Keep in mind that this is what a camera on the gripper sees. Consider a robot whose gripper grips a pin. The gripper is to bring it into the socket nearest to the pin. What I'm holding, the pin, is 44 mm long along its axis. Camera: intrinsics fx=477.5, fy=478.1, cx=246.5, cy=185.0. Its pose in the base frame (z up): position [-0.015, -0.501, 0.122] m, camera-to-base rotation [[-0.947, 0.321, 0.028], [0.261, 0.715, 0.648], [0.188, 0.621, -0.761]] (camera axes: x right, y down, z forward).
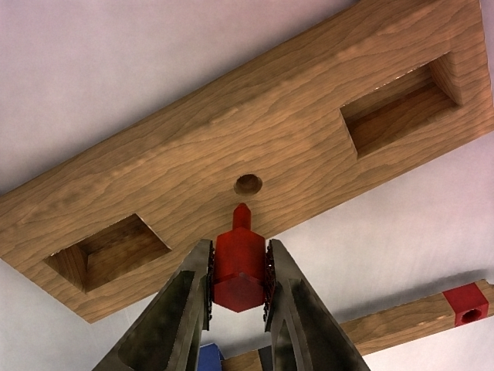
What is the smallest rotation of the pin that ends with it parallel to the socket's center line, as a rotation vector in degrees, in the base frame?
[-6, -11, 0]

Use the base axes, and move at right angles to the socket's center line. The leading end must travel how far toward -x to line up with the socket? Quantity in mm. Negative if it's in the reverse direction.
+4.5

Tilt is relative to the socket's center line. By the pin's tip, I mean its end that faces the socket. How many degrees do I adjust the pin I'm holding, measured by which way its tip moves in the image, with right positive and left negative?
-11°

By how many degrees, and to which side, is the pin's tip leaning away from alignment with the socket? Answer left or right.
11 degrees, right

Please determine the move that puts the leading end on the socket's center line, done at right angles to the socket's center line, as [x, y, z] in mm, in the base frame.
[-4.5, -7.7, 0.0]
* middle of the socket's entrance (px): (247, 185)

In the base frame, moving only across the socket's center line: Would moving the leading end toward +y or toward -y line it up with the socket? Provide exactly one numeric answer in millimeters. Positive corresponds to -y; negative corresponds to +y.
+7.7
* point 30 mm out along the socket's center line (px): (265, 242)

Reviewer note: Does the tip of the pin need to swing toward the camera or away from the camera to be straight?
The tip needs to swing 5° toward the camera.
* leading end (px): (242, 205)
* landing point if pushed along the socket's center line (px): (242, 203)

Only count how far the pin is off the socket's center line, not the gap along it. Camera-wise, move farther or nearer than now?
Nearer
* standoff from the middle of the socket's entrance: 1.4 mm
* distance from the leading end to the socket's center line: 8.9 mm
